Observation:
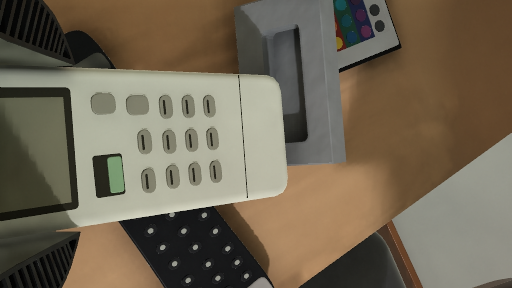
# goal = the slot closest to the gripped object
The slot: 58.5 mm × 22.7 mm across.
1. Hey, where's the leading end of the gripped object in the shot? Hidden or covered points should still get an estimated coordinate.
[272, 135]
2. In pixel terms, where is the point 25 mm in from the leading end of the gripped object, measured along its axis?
[231, 138]
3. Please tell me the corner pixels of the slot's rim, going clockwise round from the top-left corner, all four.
[260, 31], [298, 22], [308, 141], [270, 144]
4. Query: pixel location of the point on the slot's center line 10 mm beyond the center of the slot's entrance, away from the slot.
[272, 84]
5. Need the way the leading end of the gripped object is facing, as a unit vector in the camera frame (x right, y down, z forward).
[0.76, -0.06, 0.64]
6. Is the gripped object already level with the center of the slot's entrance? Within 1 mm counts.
no
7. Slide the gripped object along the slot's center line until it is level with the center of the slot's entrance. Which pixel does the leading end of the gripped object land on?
[284, 134]
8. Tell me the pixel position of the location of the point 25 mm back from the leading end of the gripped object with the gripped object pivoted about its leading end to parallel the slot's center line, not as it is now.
[241, 137]
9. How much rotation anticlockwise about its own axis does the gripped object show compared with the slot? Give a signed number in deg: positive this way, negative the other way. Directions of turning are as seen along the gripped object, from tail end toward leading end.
0
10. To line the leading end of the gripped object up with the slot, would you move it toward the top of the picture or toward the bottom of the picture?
up
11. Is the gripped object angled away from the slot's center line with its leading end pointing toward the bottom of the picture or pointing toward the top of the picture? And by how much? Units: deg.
1° up
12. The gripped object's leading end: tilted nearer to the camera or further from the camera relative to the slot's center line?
nearer
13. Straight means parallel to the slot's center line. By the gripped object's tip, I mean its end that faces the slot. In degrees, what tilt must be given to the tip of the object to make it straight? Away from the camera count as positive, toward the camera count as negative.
+13°
